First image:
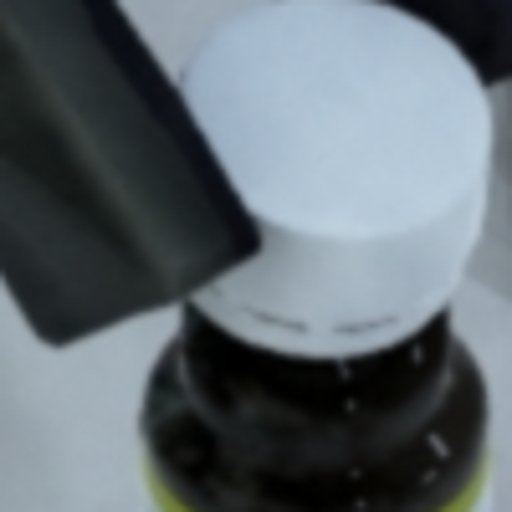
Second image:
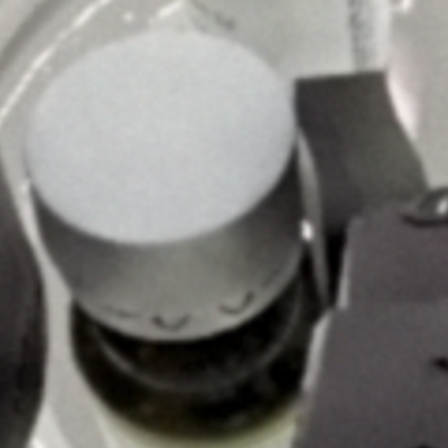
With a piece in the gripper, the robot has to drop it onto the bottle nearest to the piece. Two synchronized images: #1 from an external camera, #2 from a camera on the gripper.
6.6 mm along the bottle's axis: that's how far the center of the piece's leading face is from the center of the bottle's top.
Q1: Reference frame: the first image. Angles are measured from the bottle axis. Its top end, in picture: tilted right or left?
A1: right
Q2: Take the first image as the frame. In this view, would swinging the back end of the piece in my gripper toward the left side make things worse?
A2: No
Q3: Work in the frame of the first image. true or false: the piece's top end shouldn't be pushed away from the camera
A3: false
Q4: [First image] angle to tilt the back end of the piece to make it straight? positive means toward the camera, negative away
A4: -8°
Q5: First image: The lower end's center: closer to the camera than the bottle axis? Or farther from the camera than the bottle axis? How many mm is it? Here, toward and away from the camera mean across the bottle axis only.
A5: 0.1 mm farther
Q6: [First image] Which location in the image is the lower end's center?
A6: (311, 237)
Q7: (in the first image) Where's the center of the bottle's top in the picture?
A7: (315, 308)
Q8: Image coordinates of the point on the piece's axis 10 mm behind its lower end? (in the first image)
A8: (329, 145)
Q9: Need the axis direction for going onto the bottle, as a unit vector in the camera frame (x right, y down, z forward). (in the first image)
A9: [0.01, 0.75, 0.67]
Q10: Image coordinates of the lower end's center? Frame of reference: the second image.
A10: (179, 236)
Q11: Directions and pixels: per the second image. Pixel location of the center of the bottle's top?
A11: (187, 268)
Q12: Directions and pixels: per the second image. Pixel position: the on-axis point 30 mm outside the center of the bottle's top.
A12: (139, 93)
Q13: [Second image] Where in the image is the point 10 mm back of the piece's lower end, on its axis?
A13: (164, 160)
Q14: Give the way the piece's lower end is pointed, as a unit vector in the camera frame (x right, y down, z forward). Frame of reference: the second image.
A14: [0.15, 0.57, 0.81]
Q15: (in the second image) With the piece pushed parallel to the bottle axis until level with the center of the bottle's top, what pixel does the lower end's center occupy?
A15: (189, 270)
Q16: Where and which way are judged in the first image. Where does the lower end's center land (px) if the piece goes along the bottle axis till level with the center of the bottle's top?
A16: (311, 308)
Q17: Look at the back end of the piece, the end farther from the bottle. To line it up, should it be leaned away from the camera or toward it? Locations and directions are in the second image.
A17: Toward it
